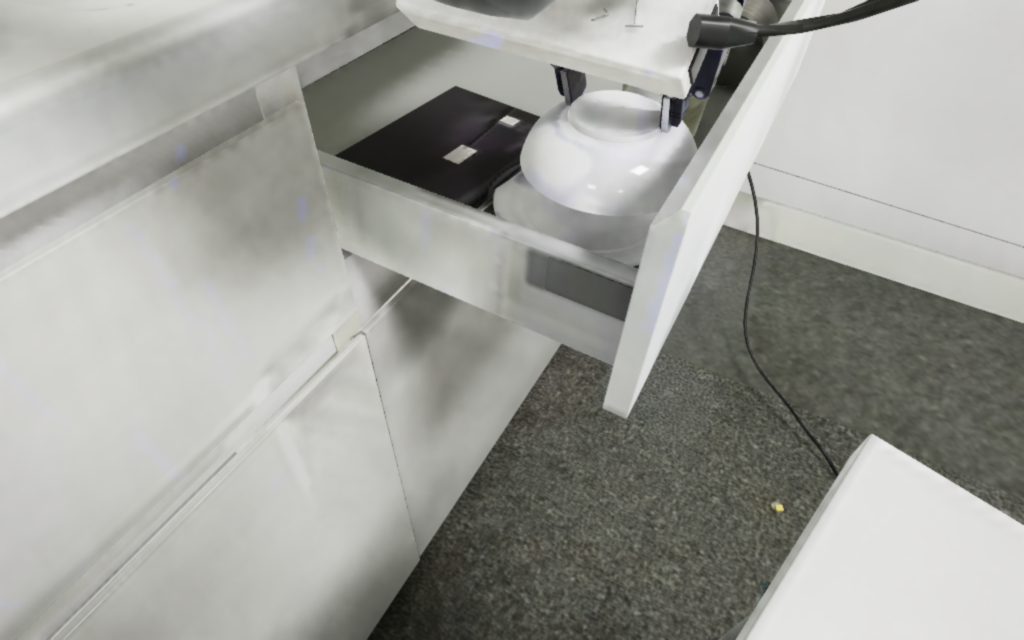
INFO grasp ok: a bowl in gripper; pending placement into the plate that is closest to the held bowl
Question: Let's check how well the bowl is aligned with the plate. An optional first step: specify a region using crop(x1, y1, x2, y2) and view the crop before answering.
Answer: crop(360, 0, 800, 440)
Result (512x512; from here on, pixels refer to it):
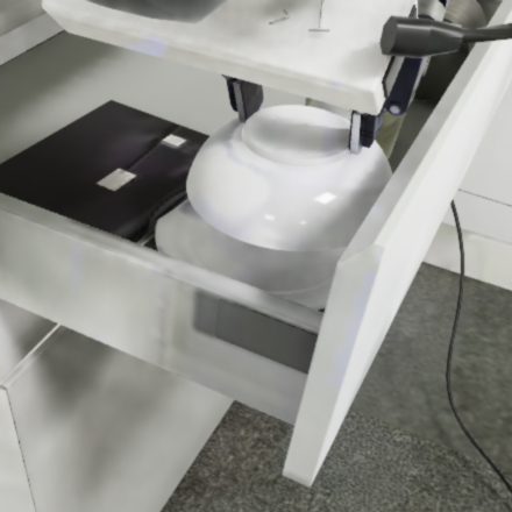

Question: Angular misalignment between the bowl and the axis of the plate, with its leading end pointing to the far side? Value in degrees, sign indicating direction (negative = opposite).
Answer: 0

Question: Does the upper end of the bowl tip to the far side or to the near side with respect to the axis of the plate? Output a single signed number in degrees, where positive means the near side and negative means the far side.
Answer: 0

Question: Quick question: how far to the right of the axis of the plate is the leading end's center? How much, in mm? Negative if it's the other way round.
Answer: 9

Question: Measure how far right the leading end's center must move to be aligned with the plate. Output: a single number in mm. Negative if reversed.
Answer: -9

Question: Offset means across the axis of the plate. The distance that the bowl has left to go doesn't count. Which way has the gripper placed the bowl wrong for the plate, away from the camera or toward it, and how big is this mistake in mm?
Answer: Toward the camera, 20 mm.

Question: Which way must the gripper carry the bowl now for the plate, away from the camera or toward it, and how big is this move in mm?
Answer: Away from the camera, 20 mm.
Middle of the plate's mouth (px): (269, 233)
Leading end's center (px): (289, 187)
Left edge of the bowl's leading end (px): (187, 175)
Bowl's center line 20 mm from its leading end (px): (294, 159)
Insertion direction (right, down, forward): [-0.02, 0.68, 0.74]
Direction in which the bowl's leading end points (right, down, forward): [-0.01, 0.67, 0.74]
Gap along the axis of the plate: 52 mm
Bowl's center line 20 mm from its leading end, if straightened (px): (294, 159)
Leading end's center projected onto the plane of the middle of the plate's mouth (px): (278, 252)
